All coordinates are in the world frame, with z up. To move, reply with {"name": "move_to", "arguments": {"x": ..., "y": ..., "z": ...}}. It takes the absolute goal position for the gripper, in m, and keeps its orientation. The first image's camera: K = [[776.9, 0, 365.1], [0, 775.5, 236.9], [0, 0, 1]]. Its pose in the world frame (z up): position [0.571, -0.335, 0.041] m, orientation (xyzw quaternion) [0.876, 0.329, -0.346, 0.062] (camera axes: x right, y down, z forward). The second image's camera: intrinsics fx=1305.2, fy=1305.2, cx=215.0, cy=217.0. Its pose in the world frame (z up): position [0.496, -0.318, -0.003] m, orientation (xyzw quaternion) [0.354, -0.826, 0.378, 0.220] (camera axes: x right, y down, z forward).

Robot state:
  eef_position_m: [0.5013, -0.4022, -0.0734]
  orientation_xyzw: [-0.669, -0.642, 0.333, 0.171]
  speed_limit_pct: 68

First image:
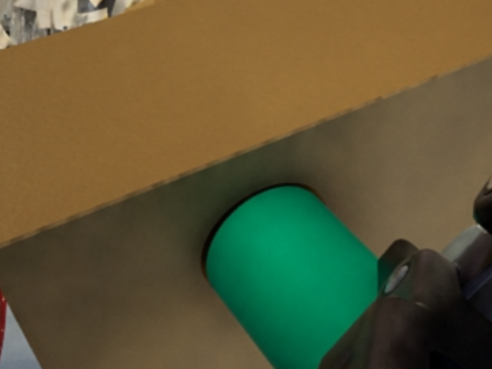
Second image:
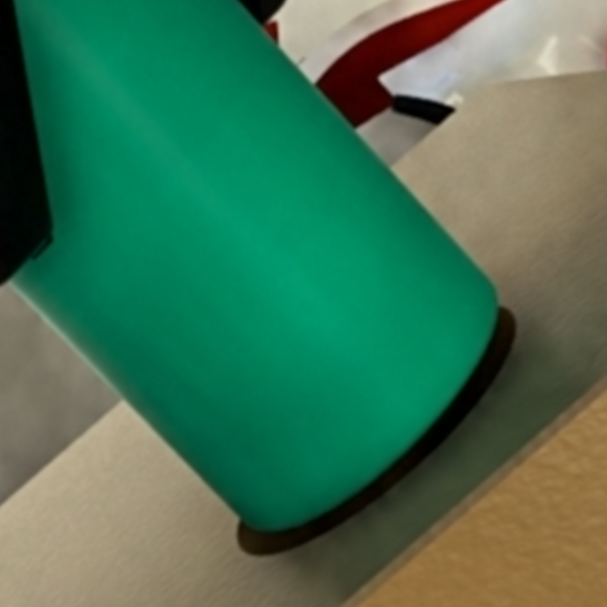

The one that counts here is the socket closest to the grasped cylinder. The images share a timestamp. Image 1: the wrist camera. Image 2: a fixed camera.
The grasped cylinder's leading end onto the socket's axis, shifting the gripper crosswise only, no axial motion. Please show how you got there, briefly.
Now at [0.5013, -0.4022, -0.0734]
Move by [0.0000, -0.0008, -0.0021]
x: 0.5013 + 0.0000 = 0.5013
y: -0.4022 - 0.0008 = -0.4030
z: -0.0734 - 0.0021 = -0.0755
So: {"name": "move_to", "arguments": {"x": 0.5013, "y": -0.4030, "z": -0.0755}}
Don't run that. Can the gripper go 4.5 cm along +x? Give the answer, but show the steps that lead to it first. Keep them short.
Now at [0.5013, -0.4022, -0.0734]
Move by [0.0450, 0.0000, 0.0000]
x: 0.5013 + 0.0450 = 0.5463
y: -0.4022 + 0.0000 = -0.4022
z: -0.0734 + 0.0000 = -0.0734
So: {"name": "move_to", "arguments": {"x": 0.5463, "y": -0.4022, "z": -0.0734}}
